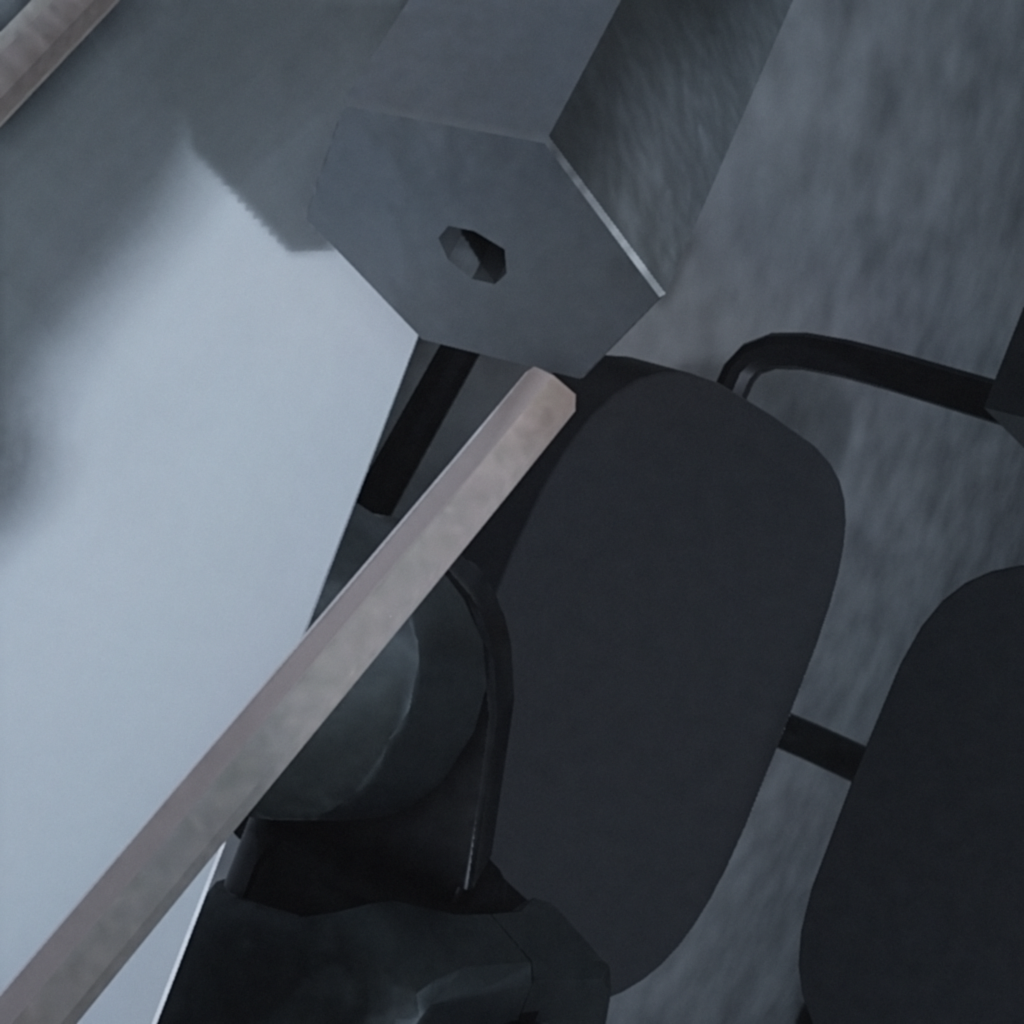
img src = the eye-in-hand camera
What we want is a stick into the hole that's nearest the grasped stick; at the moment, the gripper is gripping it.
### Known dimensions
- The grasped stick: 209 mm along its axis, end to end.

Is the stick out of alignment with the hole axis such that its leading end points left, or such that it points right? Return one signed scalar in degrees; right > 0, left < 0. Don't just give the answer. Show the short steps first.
Leading end at (551, 390)
50 mm back along its center line: (236, 770)
If it were straight, that would be at (344, 833)
The difference has a component of 123.5 px left
At about 11.18 px/mm, that's 123.5 / 11.18 = 11.0 mm
Its tail end leans asin(11.0 / 50) = 13° that way, so its leading end points right
Final answer: 13
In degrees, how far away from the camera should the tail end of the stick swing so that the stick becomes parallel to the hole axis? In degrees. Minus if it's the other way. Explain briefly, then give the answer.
If it were straight, the stick would be seen about 59° from end-on
It's seen about 63° from end-on
Its tail end leans 63 - 59 = 4° away from the camera, so its leading end points towards the camera
Final answer: -4
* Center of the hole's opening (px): (474, 255)
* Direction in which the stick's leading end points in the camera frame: [0.58, -0.73, 0.36]
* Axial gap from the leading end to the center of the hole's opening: 11.7 mm
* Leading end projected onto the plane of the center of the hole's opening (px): (590, 308)
